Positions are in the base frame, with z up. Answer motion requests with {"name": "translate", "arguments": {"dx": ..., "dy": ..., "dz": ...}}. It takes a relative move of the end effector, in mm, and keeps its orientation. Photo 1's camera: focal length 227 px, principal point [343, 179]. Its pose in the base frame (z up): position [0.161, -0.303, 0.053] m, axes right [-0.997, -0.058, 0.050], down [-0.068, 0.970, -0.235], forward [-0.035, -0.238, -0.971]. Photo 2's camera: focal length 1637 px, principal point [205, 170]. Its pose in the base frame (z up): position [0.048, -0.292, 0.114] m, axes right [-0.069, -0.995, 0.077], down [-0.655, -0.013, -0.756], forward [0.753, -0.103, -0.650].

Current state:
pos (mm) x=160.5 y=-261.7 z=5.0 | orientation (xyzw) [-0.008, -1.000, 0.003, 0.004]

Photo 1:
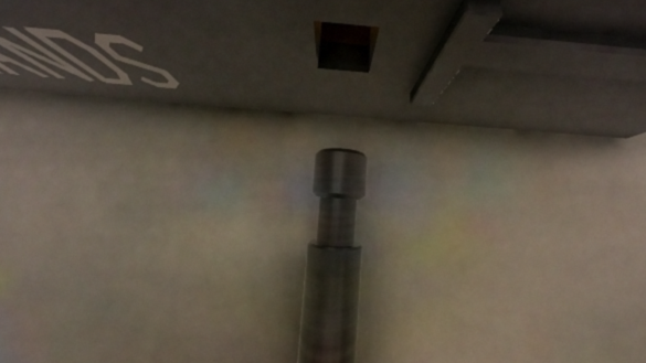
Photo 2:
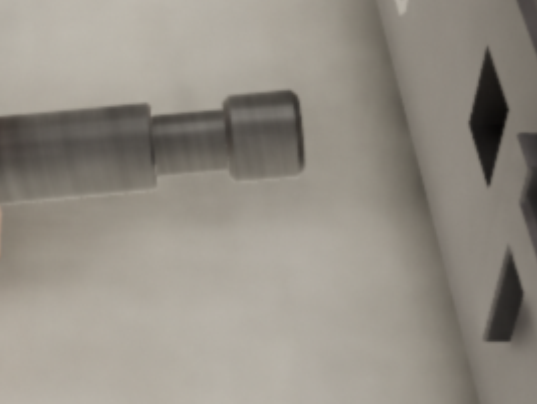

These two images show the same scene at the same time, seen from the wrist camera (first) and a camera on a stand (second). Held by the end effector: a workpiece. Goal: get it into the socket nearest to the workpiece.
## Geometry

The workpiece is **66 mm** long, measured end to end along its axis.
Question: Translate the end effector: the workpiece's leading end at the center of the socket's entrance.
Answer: {"name": "translate", "arguments": {"dx": 0.6, "dy": -17.1, "dz": 1.7}}
